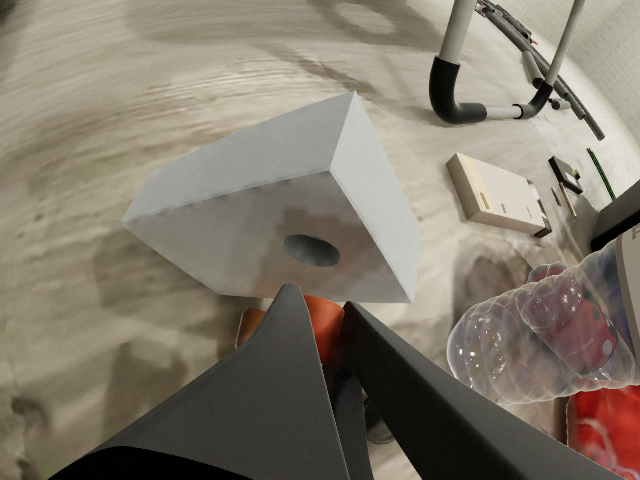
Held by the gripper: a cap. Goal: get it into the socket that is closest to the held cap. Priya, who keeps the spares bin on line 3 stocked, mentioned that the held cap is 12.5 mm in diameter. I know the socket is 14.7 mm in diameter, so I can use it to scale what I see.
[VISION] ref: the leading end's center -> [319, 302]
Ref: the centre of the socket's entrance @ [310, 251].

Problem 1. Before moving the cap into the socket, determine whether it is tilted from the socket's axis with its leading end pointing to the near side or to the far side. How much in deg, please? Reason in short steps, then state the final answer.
If it were straight, the cap would be seen about 72° from end-on
It's seen about 77° from end-on
Its tail end leans 77 - 72 = 5° to the far side, so its leading end points to the near side
Answer: 5 degrees to the near side

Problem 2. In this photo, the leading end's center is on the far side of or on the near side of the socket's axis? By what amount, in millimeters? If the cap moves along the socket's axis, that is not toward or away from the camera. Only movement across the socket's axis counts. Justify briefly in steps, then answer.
Leading end at [319, 302], socket at [310, 251]
Gap along the axis ≈ 11.2 mm
Pushed straight in, it lands at [330, 260]
Its miss has a component of 3.6 px to the far side
Scale that way ≈ 1.87 px/mm
Offset = 3.6 / 1.87 = 1.9 mm
Answer: 1.9 mm to the far side
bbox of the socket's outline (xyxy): [281, 234, 341, 266]
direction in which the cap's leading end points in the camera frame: [0.25, -0.87, 0.42]
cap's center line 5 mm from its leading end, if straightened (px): [313, 323]
